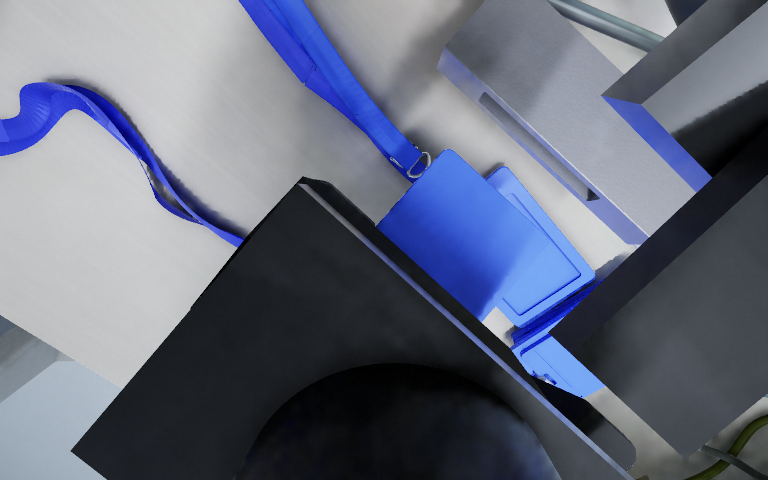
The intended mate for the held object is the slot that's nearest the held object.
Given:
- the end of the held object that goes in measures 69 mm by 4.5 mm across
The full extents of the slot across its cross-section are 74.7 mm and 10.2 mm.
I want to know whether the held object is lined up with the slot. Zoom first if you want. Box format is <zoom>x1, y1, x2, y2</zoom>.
<zoom>380, 40, 660, 320</zoom>
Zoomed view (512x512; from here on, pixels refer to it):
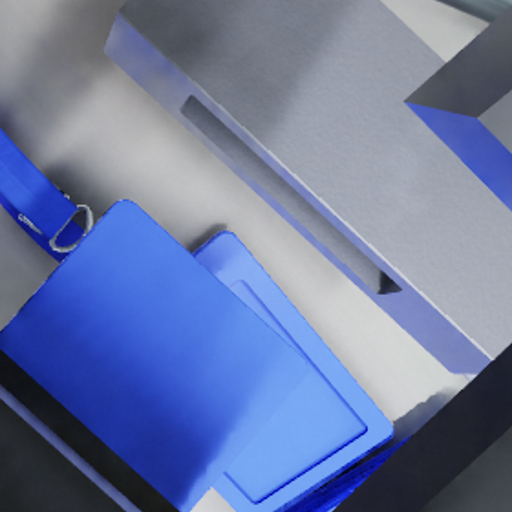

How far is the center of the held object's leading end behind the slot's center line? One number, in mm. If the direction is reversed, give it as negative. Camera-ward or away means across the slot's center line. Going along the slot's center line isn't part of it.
1.6

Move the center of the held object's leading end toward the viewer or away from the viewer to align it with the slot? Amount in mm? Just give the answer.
1.6 mm toward

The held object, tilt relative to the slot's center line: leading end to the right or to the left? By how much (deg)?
0°

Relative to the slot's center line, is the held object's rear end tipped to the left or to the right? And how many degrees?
0°

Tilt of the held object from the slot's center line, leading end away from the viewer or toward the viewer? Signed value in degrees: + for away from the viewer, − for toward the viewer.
0
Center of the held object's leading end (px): (218, 281)
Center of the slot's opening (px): (288, 198)
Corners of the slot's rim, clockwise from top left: (191, 93), (404, 290), (378, 295), (178, 110)
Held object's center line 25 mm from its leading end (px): (156, 351)
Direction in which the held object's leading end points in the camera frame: [0.66, -0.75, 0.02]
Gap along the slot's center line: 28.4 mm
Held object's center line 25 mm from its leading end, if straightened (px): (155, 351)
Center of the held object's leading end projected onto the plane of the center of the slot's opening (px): (288, 202)
